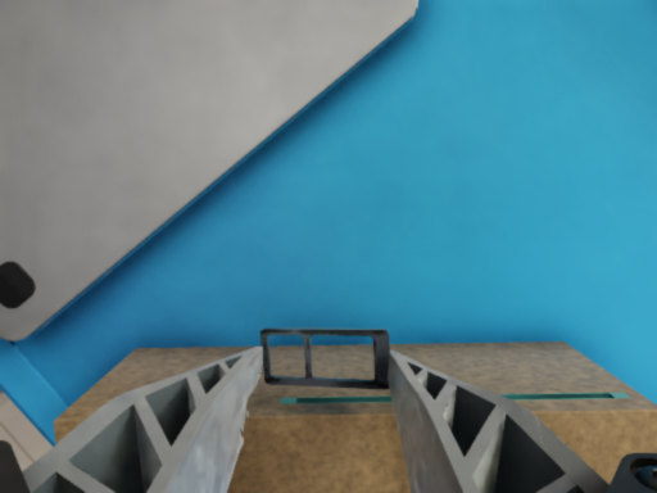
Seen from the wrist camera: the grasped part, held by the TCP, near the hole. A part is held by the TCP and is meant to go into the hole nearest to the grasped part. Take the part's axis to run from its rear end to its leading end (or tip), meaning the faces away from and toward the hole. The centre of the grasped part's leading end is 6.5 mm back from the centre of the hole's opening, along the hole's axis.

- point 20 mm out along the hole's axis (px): (358, 323)
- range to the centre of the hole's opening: 13.0 cm
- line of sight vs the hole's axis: 64.7°
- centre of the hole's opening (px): (359, 399)

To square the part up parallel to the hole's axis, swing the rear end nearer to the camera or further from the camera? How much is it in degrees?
nearer, 0.8°
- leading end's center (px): (326, 385)

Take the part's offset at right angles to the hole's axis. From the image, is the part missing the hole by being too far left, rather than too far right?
Yes

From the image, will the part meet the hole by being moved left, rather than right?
No

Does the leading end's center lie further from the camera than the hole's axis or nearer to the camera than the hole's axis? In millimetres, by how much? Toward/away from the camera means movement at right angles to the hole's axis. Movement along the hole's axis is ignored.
nearer, 6 mm

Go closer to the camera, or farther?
Farther.
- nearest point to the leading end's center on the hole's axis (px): (359, 375)

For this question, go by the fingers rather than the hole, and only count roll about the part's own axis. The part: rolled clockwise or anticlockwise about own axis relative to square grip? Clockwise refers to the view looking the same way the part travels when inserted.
clockwise
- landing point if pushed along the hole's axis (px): (327, 411)

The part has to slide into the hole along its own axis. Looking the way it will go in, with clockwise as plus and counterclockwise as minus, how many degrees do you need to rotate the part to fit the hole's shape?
-7.8°

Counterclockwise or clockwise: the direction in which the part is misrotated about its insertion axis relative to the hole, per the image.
clockwise
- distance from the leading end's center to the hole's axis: 10 mm
